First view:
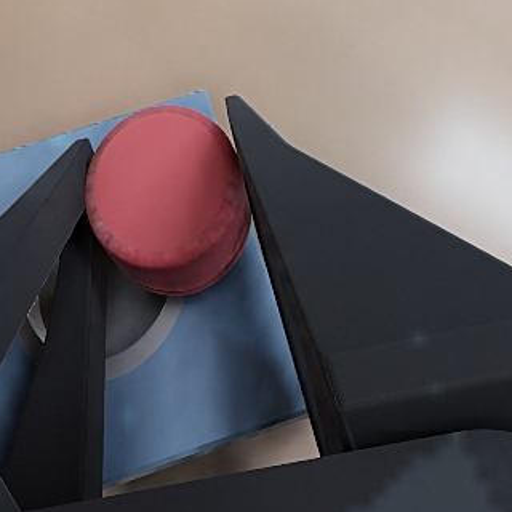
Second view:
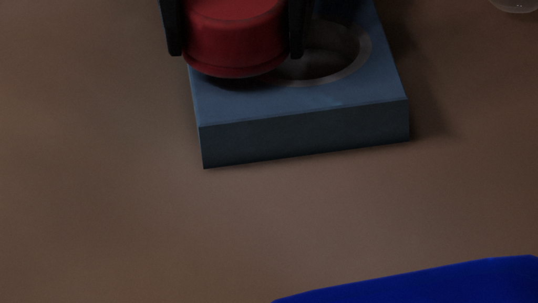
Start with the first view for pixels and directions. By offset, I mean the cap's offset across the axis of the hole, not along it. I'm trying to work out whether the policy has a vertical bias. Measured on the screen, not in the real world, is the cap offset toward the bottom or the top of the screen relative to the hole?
Top

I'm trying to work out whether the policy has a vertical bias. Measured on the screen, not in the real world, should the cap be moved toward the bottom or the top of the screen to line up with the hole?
Bottom

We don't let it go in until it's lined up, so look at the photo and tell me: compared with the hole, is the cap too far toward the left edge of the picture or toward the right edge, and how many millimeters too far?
Toward the right edge, 19 mm

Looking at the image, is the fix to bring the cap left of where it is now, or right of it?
The fix is to bring it left.

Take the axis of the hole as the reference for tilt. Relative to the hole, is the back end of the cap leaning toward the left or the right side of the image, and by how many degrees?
Toward the left side, 3 degrees

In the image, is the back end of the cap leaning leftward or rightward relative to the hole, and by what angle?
Leftward, 3°

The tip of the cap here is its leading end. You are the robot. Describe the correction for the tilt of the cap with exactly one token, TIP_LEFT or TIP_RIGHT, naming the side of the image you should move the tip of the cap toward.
TIP_LEFT
